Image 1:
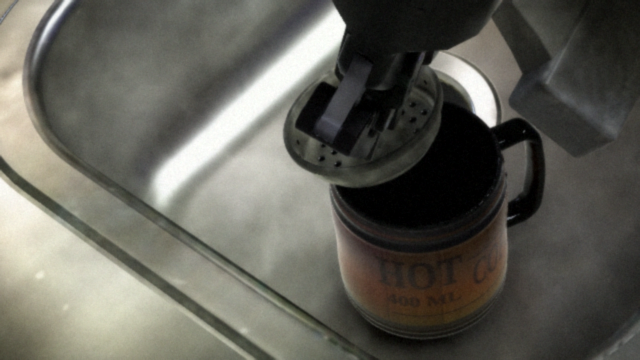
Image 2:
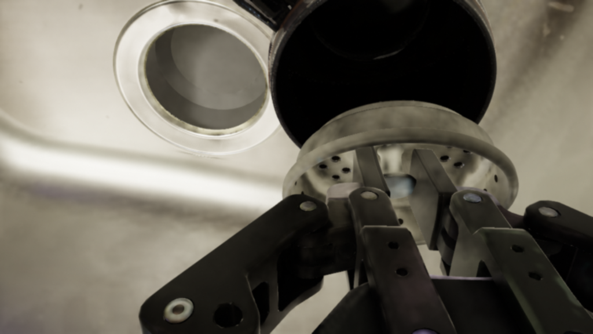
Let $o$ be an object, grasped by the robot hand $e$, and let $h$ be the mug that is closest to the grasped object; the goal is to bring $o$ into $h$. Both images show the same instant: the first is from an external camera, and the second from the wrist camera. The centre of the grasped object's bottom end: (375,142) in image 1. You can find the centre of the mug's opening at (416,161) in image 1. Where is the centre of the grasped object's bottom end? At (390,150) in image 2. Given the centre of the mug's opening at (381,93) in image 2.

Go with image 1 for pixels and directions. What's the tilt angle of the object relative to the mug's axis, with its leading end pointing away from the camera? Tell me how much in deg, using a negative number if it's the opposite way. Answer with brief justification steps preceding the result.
Leading end at (375,142)
10 mm back along its center line: (369,129)
If it were straight, that would be at (374,130)
The difference has a component of 2.4 px further from the camera
At about 1.56 px/mm, that's 2.4 / 1.56 = 1.5 mm
Its back end leans asin(1.5 / 10) = 9° that way, so its leading end points nearer to the camera
Answer: -9
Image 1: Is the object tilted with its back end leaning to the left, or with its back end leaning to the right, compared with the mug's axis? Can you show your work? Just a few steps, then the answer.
Leading end at (375,142)
10 mm back along its center line: (369,129)
If it were straight, that would be at (374,130)
The difference has a component of 5.0 px to the left
At about 2.01 px/mm, that's 5.0 / 2.01 = 2.5 mm
Its back end leans asin(2.5 / 10) = 14° that way, so its leading end points to the right
Answer: left
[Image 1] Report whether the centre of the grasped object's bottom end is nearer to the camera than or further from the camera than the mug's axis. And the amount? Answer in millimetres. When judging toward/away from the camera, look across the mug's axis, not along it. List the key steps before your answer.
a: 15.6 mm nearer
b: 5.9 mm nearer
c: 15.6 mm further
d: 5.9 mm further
Image 1: leading end at (375,142), mug at (416,161)
Image 2: leading end at (390,150), mug at (381,93)
Let g be the gap along the axis, d the offset away from image 1's camera, and s the offset to the right in image 1
s ≈ -19.2 mm
In image 1 it looks 10.6 mm out along the axis: 0.61 g + 0.79 d + 0.02 s = 10.6
In image 2 it looks 0.1 mm across the axis (right is positive): -0.96 d - 0.3 s = 0.1
Solving: g = 10.4 mm, d = 5.9 mm
Answer: d
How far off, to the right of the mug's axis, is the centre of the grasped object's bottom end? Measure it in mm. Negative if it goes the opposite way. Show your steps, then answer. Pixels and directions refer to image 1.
Leading end at (375,142), mug at (416,161)
Gap along the axis ≈ 10.3 mm
Pushed straight in, it lands at (377,155)
Its miss has a component of 37.9 px to the left
Scale that way ≈ 1.97 px/mm
Offset = 37.9 / 1.97 = 19.2 mm
Answer: -19.2
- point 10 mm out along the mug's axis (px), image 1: (415,148)
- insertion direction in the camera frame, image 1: [0.11, 0.60, 0.80]
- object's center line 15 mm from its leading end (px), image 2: (393,183)
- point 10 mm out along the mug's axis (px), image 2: (383,107)
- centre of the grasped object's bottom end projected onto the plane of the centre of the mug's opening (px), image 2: (388,134)
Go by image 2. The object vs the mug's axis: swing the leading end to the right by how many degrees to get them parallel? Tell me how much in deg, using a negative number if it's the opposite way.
-4
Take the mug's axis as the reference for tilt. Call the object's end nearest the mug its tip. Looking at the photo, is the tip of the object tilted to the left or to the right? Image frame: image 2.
To the right.
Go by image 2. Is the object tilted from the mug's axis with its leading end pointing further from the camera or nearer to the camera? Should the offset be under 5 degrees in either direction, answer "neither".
nearer
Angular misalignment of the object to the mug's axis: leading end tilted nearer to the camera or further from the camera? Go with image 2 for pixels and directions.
nearer
